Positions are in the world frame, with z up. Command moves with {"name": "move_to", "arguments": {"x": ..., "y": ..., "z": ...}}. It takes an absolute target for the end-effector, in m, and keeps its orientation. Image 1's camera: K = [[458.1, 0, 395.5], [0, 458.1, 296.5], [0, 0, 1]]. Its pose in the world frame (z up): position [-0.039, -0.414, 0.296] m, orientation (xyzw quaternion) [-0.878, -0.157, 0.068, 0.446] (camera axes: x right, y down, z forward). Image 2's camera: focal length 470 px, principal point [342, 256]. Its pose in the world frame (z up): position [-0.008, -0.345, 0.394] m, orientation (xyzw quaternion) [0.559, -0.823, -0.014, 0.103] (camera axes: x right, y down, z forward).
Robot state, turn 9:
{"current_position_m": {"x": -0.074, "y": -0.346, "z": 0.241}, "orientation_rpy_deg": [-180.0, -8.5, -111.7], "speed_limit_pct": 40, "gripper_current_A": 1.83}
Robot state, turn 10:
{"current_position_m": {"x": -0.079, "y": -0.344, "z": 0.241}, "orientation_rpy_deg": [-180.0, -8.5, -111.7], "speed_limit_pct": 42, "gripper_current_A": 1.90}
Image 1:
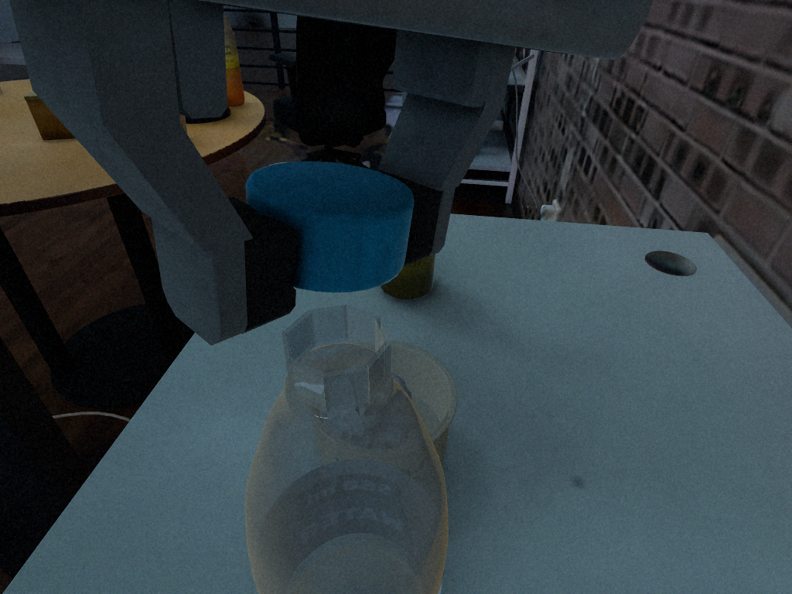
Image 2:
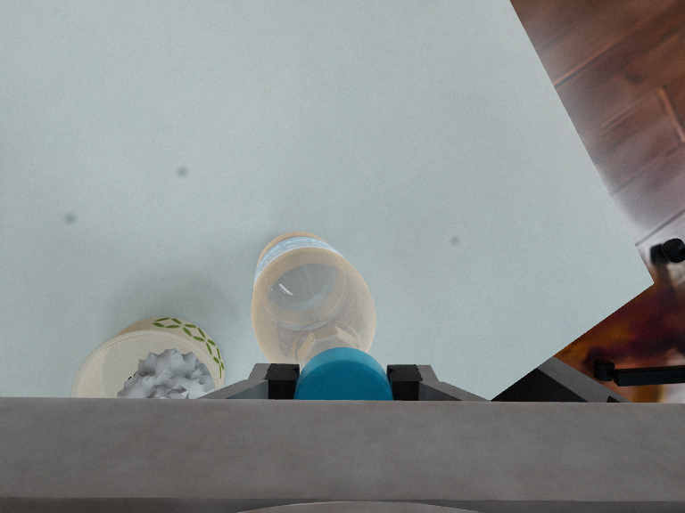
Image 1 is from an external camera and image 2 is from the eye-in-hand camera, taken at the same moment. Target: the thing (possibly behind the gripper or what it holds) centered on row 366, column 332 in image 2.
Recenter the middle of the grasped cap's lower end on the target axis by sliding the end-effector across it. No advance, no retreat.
{"name": "move_to", "arguments": {"x": -0.079, "y": -0.344, "z": 0.241}}
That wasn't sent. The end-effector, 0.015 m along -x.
{"name": "move_to", "arguments": {"x": -0.094, "y": -0.344, "z": 0.241}}
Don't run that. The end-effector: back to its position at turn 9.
{"name": "move_to", "arguments": {"x": -0.074, "y": -0.346, "z": 0.241}}
